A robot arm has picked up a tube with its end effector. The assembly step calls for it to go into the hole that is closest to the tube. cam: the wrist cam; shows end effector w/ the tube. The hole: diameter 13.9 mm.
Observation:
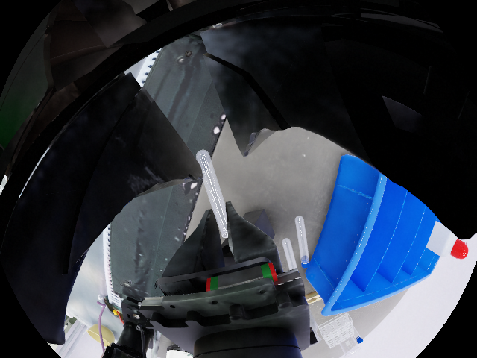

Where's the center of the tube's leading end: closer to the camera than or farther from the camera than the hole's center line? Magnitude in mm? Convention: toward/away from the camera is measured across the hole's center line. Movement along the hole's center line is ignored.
farther, 2 mm
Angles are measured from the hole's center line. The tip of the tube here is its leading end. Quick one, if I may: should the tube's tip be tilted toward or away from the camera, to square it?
Away
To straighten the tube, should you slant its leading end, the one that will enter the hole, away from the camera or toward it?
away
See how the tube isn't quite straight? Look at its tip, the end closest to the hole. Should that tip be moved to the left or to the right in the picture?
Right
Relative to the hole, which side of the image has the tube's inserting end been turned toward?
Left
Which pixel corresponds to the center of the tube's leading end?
[228, 234]
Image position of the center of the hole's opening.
[227, 248]
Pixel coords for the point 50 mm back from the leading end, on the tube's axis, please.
[210, 180]
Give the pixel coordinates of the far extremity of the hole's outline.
[226, 245]
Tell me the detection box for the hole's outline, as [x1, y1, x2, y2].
[220, 243, 235, 253]
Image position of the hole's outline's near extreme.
[229, 251]
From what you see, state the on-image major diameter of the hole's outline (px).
16 px
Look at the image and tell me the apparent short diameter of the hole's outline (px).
8 px
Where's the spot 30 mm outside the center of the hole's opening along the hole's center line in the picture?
[212, 220]
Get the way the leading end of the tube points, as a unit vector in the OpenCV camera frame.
[0.29, 0.95, 0.09]
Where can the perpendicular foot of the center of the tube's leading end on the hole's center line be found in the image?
[222, 238]
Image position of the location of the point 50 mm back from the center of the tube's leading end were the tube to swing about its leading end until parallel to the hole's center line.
[202, 183]
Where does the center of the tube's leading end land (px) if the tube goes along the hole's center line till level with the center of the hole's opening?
[233, 244]
